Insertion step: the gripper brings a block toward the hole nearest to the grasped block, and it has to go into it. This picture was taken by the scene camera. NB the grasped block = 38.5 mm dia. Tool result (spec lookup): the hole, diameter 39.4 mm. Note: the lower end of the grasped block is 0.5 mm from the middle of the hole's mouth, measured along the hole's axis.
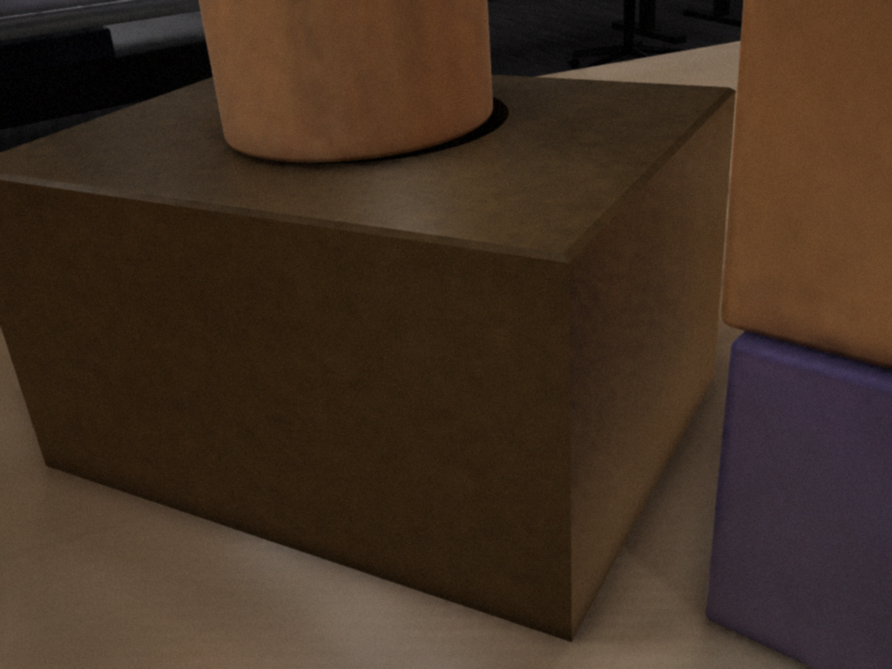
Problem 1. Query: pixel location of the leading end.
(360, 121)
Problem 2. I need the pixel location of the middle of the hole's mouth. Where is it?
(374, 120)
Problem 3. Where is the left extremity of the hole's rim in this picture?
(236, 133)
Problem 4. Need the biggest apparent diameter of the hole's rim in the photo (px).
273
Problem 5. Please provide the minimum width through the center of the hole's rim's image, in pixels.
73
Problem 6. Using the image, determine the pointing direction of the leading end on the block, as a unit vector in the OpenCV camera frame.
[0.08, 0.88, 0.47]
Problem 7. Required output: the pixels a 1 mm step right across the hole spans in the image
6.9
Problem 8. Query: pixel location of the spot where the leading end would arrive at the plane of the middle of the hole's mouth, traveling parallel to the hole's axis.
(360, 124)
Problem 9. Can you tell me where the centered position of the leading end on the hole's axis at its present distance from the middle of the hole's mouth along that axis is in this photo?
(373, 116)
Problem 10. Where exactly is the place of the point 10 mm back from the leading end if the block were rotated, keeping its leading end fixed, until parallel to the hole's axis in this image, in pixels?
(352, 49)
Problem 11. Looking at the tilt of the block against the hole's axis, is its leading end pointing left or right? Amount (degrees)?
1 degree right
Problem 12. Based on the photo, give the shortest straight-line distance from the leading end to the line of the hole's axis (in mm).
2.6
